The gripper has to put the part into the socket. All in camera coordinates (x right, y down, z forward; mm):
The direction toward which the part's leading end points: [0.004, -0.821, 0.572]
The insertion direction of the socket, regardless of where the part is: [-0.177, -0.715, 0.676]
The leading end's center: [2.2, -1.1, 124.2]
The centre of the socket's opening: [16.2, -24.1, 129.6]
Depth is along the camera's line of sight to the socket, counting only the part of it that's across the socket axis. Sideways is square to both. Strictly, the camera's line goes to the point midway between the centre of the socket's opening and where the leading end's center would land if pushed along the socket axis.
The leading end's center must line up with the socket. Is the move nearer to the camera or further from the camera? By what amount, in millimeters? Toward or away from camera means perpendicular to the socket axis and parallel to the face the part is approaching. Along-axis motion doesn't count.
nearer, 6.1 mm
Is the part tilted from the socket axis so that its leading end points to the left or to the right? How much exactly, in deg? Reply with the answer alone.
right, 12 degrees
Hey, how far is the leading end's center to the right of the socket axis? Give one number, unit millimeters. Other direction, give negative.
-20.1
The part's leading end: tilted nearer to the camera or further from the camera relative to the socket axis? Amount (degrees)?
nearer, 5 degrees
